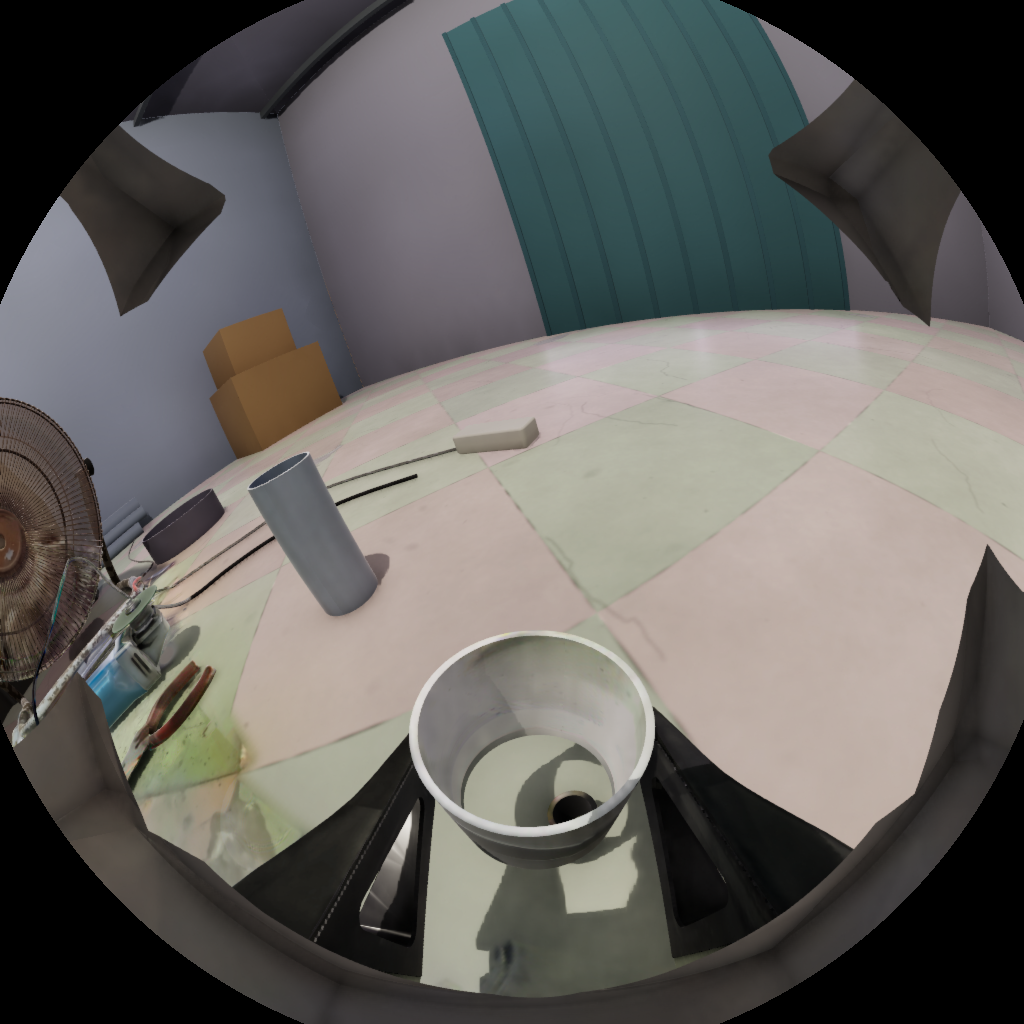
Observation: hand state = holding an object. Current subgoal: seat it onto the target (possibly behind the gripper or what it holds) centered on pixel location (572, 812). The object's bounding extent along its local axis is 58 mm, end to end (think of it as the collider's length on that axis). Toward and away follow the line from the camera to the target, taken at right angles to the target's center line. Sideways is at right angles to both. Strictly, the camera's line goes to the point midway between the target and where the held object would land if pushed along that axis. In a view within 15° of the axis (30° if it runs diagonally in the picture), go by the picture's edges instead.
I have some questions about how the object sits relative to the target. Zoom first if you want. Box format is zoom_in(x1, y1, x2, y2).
zoom_in(400, 620, 670, 890)
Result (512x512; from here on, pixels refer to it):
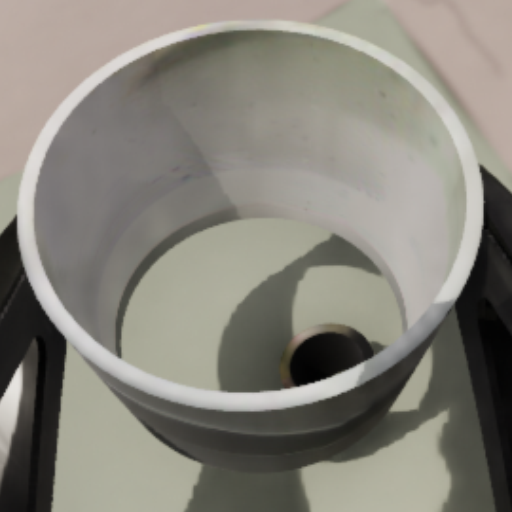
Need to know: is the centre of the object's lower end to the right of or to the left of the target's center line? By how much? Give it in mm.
left, 5.7 mm
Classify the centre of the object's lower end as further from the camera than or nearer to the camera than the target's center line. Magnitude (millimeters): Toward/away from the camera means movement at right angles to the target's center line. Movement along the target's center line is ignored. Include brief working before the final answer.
Leading end at (261, 334), target at (326, 364)
Gap along the axis ≈ 13.1 mm
Pushed straight on, it lands at (276, 351)
Its miss has a component of 39.2 px further from the camera
Scale that way ≈ 4.68 px/mm
Offset = 39.2 / 4.68 = 8.4 mm
Answer: further, 8.4 mm
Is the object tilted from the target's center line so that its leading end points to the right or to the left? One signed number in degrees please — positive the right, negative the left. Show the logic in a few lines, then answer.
Leading end at (261, 334)
50 mm back along its center line: (250, 216)
If it were straight, that would be at (170, 226)
The difference has a component of 70.0 px to the right
At about 8.0 px/mm, that's 70.0 / 8.0 = 8.8 mm
Its rear end leans asin(8.8 / 50) = 10° that way, so its leading end points to the left
Answer: -10
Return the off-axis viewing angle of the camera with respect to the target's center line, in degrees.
16°
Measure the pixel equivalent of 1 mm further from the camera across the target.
4.8
